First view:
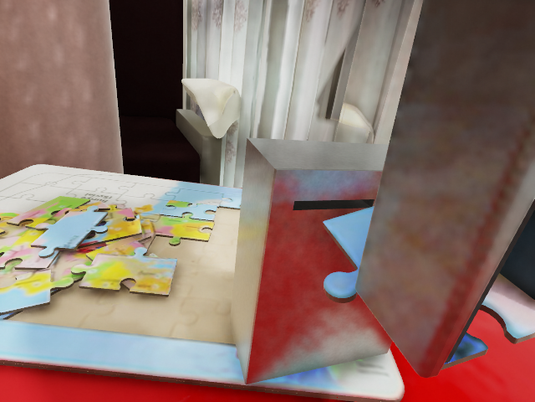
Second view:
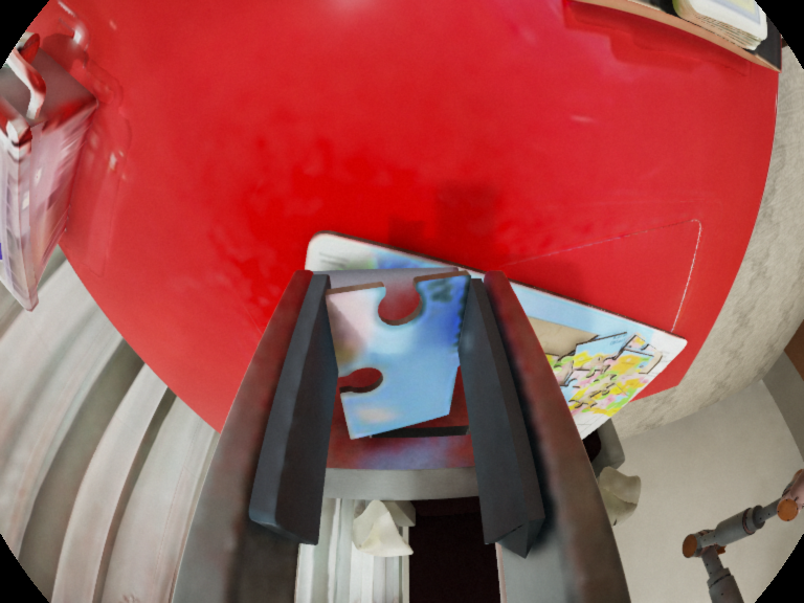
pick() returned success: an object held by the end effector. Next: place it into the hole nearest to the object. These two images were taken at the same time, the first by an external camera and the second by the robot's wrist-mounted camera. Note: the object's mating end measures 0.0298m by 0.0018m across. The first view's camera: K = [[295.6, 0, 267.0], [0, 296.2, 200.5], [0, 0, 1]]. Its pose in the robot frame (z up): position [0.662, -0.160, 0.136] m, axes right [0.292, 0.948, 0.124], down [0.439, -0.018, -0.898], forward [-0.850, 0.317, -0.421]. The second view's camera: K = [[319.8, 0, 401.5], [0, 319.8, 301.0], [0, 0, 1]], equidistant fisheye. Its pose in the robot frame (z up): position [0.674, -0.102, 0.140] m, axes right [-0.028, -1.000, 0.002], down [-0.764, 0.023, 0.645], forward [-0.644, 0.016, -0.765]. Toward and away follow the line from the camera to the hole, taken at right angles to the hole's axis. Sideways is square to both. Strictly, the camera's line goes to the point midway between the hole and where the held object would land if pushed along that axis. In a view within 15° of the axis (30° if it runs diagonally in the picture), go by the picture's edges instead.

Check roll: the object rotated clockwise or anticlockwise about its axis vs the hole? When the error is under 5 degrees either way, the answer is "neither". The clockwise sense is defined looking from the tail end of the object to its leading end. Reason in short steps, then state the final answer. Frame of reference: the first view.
Across its leading end, its midline runs from (322, 220) to (403, 199)
Matched to the hole, that would run from (323, 210) to (400, 209)
So it's rolled about 16° anticlockwise
So: Anticlockwise
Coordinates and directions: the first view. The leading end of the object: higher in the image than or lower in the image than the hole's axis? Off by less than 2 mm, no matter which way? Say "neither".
Higher
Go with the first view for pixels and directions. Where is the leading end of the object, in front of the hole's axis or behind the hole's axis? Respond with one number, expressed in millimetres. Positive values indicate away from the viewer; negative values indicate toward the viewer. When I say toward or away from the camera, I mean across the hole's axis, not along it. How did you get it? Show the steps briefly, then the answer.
The first view: leading end at (363, 209), hole at (335, 204)
The second view: leading end at (399, 426), hole at (419, 432)
Let g be the gap along the axis, d the offset away from the first view's camera, and s the offset downward in the first view
s ≈ -4.9 mm
In the first view it looks 7.8 mm out along the axis: 0.65 g + 0.76 d + 0.03 s = 7.8
In the second view it looks -6.1 mm across the axis (right is positive): -0.86 d + 0.52 s = -6.1
Solving: g = 7.4 mm, d = 4.1 mm
So: 4.1
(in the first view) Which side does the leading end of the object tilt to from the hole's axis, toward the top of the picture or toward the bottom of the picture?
Up
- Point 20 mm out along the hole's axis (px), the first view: (368, 235)
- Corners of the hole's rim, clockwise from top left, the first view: (294, 201), (374, 199), (371, 207), (292, 210)
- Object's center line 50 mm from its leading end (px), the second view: (404, 281)
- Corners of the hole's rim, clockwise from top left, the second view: (369, 428), (468, 425), (469, 434), (369, 437)
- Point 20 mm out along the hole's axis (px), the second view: (420, 399)
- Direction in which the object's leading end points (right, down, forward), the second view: [-0.02, 0.80, 0.60]
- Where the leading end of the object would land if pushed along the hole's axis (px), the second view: (399, 437)
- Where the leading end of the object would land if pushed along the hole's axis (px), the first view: (351, 200)
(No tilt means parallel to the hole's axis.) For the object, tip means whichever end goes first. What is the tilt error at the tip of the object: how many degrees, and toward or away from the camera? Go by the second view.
4° toward the camera
